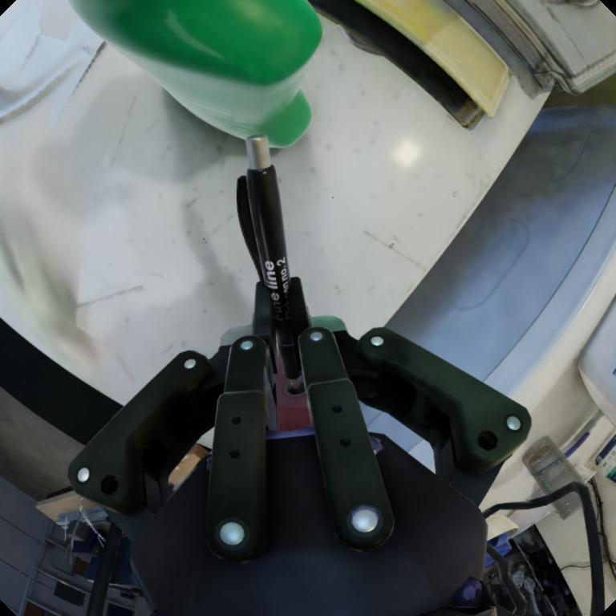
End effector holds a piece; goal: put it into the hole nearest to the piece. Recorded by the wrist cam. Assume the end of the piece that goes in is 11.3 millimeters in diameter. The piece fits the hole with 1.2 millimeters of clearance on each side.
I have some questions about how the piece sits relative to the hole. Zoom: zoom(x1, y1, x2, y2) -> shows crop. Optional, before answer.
zoom(240, 320, 360, 440)
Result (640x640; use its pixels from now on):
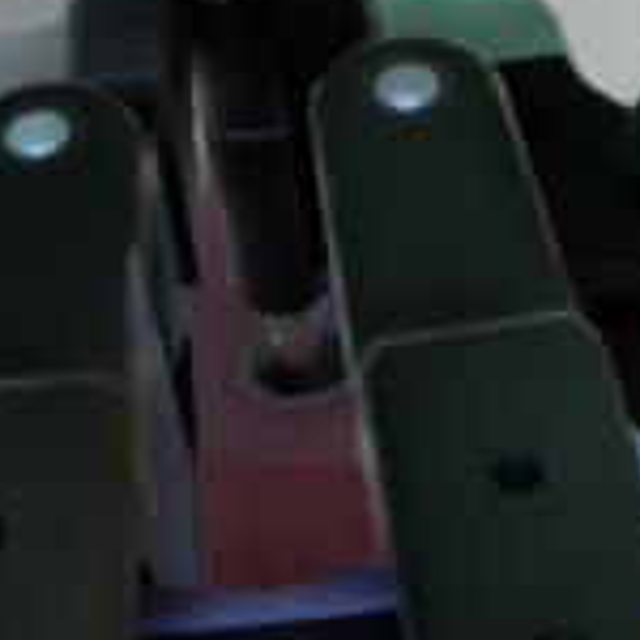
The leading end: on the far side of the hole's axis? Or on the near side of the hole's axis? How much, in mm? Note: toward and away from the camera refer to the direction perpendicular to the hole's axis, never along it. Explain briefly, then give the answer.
Leading end at (298, 360), hole at (301, 361)
Gap along the axis ≈ 5.4 mm
Pushed straight in, it lands at (303, 392)
Its miss has a component of 31.4 px to the near side
Scale that way ≈ 5.17 px/mm
Offset = 31.4 / 5.17 = 6.1 mm
So: near side, 6.1 mm
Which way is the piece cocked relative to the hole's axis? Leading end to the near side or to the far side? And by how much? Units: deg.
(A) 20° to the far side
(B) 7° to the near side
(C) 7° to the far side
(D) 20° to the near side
A
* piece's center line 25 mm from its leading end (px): (277, 247)
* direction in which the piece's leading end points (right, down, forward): [0.06, 0.71, 0.71]
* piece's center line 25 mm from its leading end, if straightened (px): (273, 191)
